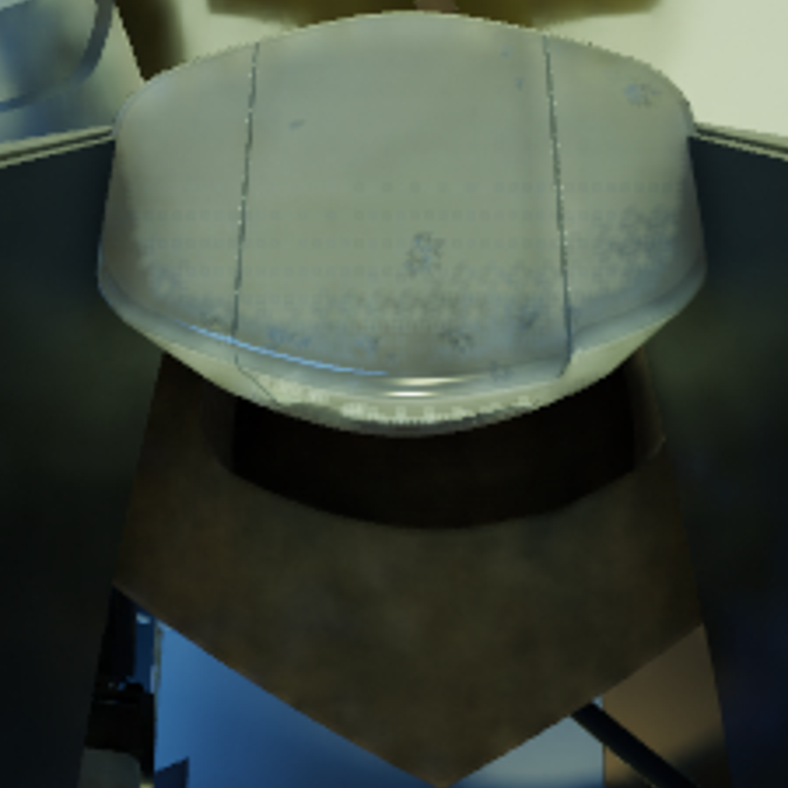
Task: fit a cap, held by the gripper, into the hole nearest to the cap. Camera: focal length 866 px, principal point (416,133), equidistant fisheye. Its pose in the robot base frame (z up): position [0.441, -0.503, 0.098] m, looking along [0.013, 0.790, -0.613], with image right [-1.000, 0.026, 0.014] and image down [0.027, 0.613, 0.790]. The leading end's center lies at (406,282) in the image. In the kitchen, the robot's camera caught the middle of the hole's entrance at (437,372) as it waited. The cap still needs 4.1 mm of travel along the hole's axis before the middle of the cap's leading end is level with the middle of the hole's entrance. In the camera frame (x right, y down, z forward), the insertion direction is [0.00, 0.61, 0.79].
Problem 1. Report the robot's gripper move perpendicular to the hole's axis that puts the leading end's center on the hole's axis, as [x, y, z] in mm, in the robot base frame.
[-2.9, 0.1, 8.0]
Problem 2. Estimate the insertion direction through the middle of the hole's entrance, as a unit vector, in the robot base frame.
[0.03, 1.00, 0.00]
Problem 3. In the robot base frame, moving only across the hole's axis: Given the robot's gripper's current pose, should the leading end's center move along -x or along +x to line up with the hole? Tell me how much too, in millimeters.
2.9 mm -x
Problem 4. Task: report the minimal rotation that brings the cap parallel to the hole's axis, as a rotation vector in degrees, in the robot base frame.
[13, 0, -1]
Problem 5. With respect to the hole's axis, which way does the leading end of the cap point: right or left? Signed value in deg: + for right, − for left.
0
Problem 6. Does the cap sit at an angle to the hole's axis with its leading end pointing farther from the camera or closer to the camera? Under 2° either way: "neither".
farther
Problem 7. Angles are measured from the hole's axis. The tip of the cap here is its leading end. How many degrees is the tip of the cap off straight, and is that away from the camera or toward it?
13°, away from the camera
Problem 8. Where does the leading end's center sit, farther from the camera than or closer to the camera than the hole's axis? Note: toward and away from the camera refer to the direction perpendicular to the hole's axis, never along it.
farther
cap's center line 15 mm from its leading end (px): (401,234)
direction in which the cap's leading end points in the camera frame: [0.01, 0.43, 0.90]
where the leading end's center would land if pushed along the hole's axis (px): (406,300)
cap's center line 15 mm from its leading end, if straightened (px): (404,198)
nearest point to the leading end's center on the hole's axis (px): (438,356)
